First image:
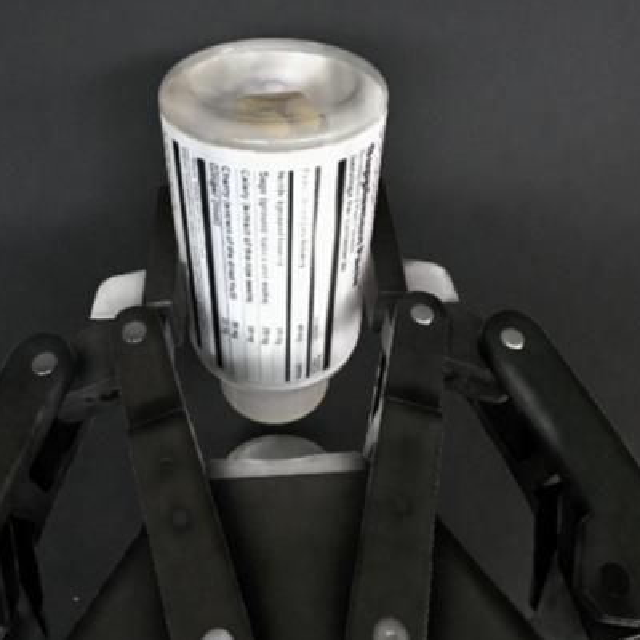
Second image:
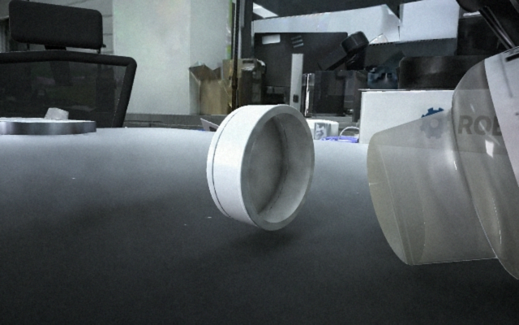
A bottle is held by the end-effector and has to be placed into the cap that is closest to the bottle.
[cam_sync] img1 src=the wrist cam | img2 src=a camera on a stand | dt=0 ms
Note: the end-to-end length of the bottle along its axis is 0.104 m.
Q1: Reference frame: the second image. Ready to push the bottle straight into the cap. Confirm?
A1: No. Swing the bottle's rear end 20.9 deg toward the bottom of the picture and 3.4 deg further from the camera, pivoting on its leading end. Shift the bottle 2.9 mm toward the top of the picture and 2.1 mm nearer to the camera. Then slide it straight in.
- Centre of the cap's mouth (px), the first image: (279, 475)
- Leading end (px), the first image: (274, 373)
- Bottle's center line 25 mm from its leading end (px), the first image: (274, 321)
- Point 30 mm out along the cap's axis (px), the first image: (279, 395)
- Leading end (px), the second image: (398, 195)
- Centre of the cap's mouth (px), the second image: (282, 168)
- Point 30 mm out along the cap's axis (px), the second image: (374, 181)
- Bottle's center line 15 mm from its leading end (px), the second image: (460, 182)
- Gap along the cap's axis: 35.9 mm
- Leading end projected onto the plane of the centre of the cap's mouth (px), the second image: (285, 177)
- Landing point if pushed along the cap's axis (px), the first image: (274, 468)

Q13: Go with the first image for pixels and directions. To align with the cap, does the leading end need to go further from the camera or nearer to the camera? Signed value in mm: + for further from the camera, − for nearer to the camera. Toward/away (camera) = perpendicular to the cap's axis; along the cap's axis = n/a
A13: -3.2

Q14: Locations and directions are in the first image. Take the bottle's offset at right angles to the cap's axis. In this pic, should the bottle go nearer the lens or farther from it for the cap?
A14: Nearer
